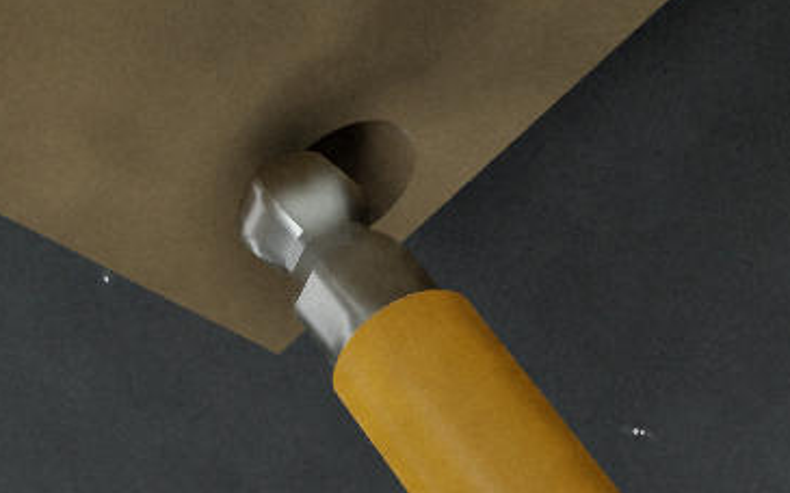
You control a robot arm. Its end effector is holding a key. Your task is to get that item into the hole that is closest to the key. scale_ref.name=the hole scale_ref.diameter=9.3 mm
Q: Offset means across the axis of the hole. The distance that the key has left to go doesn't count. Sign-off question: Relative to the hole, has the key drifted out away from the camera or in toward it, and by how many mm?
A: In toward the camera, 6.2 mm
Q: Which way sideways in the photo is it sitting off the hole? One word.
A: left
